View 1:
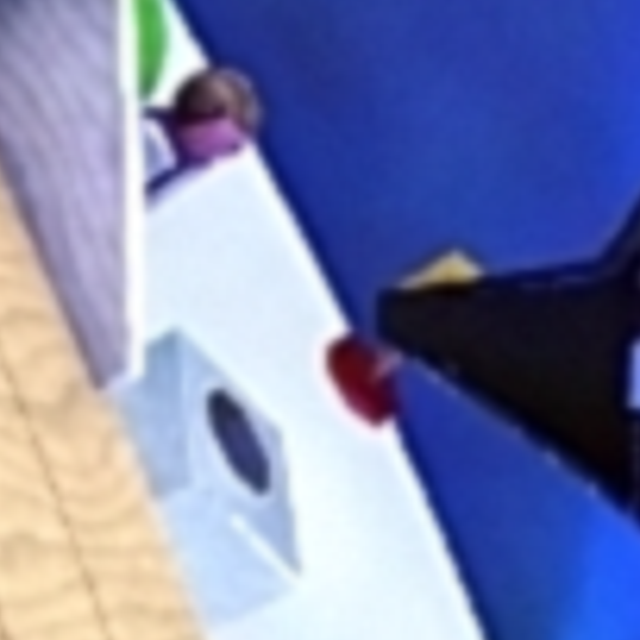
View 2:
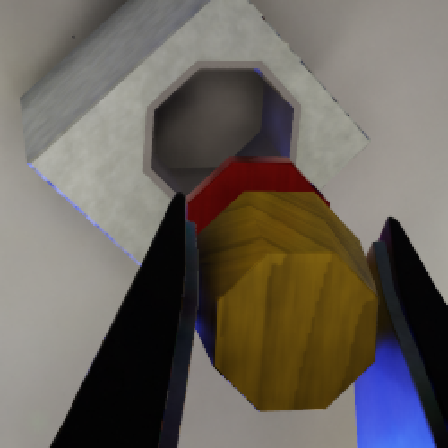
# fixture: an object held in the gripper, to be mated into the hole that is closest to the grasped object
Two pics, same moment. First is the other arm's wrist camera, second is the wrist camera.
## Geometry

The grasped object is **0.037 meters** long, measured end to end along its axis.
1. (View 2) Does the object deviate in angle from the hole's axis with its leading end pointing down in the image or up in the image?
down
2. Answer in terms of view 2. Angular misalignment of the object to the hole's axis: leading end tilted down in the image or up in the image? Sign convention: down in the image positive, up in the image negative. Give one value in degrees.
7
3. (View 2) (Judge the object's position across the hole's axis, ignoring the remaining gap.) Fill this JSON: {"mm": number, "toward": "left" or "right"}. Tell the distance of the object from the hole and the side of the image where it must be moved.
{"mm": 3.7, "toward": "right"}
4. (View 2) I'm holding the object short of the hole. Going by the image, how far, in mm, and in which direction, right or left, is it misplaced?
3.7 mm, left
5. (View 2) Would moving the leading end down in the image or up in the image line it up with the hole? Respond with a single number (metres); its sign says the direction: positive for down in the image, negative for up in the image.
-0.0017
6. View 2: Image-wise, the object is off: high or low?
Low
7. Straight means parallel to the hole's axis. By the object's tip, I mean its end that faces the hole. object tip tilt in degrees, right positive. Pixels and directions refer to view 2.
9
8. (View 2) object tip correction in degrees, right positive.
-9
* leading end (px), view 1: (356, 385)
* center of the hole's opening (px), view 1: (239, 441)
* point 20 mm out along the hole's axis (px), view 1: (309, 402)
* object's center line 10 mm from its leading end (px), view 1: (388, 360)
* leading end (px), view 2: (254, 224)
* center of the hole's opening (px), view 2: (223, 137)
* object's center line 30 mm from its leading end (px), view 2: (287, 306)
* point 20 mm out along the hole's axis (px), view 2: (253, 177)
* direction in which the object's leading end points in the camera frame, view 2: [-0.16, -0.09, 0.98]
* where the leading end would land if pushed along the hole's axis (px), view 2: (204, 148)
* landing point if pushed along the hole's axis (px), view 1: (238, 451)
